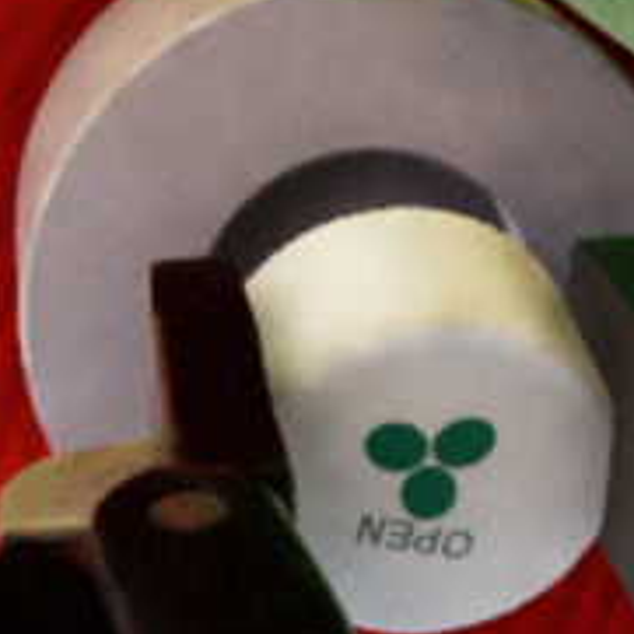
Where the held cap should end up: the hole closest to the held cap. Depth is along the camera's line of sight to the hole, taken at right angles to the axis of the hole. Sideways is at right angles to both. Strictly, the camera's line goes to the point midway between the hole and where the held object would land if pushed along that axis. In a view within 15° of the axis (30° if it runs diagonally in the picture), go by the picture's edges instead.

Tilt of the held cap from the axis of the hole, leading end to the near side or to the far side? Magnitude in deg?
10 deg to the near side
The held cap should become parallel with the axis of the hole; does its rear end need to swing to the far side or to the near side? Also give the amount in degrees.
10 deg to the near side
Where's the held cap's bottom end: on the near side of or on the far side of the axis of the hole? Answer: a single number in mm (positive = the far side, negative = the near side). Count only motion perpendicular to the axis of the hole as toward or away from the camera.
-2.2
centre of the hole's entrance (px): (366, 313)
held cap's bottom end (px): (388, 362)
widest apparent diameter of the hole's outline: 345 px
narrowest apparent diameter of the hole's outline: 319 px
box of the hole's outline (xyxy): [195, 148, 536, 472]
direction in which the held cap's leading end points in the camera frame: [-0.04, -0.44, 0.90]
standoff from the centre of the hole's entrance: 17.2 mm
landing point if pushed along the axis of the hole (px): (355, 293)
